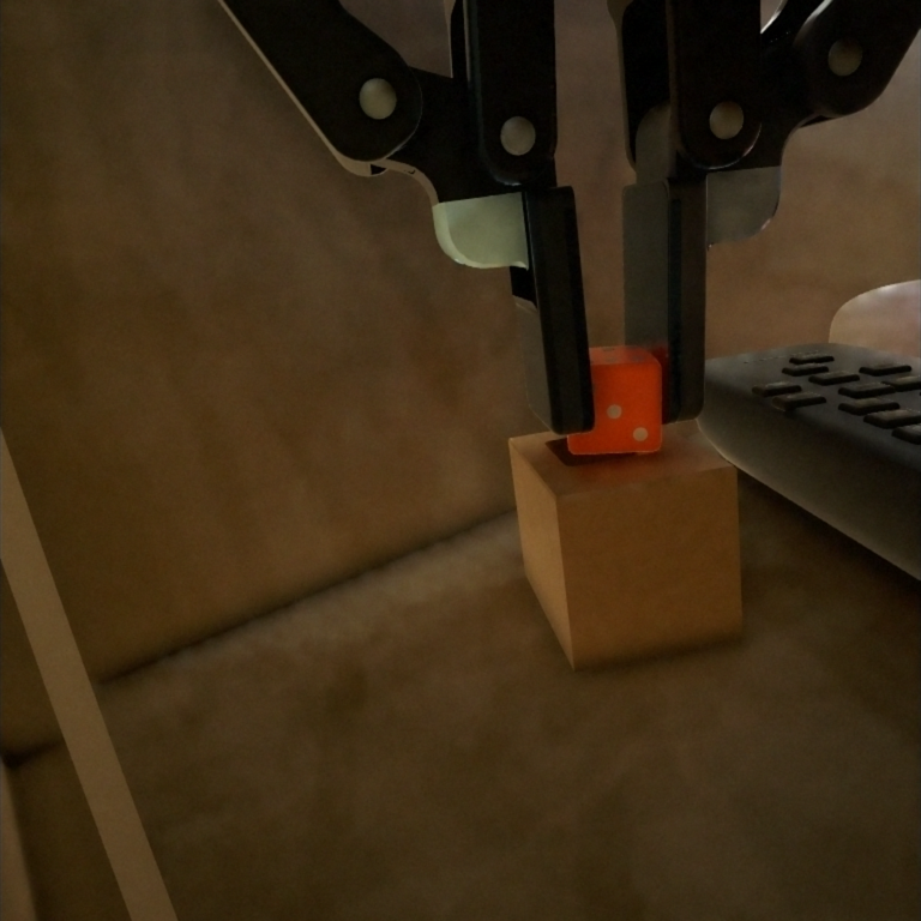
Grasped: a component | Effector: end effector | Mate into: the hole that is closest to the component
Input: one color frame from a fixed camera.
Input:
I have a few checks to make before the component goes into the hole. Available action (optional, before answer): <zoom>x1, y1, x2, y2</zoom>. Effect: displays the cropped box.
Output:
<zoom>520, 270, 800, 550</zoom>
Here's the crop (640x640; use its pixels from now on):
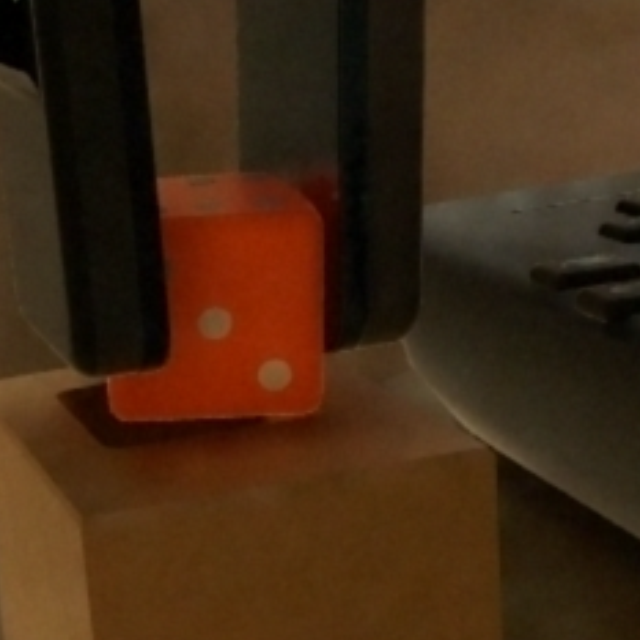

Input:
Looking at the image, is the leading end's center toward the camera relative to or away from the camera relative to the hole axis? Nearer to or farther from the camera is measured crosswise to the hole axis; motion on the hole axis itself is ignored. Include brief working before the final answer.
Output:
Leading end at (208, 388), hole at (187, 400)
Gap along the axis ≈ 1.2 mm
Pushed straight in, it lands at (209, 403)
Its miss has a component of 4.2 px toward the camera
Scale that way ≈ 3.67 px/mm
Offset = 4.2 / 3.67 = 1.1 mm
=> toward

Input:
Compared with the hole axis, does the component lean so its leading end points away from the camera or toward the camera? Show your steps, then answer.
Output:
If it were straight, the component would be seen about 74° from end-on
It's seen about 70° from end-on
Its top leans 74 - 70 = 4° toward the camera, so its leading end points away from the camera
=> away

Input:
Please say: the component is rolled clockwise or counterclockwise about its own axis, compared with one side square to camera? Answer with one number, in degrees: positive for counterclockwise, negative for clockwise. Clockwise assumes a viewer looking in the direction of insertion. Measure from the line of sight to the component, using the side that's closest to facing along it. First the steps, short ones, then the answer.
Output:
Across its leading end, its midline runs from (108, 393) to (310, 383)
Square to the camera, that would run from (108, 391) to (311, 386)
So it's rolled about 4° counterclockwise
=> 4

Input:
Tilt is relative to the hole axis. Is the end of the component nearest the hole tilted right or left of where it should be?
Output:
left

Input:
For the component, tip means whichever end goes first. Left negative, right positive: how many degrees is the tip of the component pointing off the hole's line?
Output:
-3°

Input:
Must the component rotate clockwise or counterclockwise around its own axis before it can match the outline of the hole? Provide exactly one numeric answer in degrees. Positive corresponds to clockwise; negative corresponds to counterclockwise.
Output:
-14

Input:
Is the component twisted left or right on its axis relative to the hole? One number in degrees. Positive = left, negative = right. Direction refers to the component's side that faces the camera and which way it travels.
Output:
14

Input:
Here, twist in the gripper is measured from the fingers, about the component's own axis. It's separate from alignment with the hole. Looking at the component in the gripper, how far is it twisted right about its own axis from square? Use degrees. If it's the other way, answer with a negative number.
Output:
-13
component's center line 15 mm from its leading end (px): (205, 197)
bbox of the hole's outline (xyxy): [50, 357, 341, 451]
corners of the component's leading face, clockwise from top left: (106, 361), (297, 352), (325, 419), (110, 428)
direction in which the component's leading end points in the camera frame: [0.09, 0.93, 0.35]
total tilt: 5°
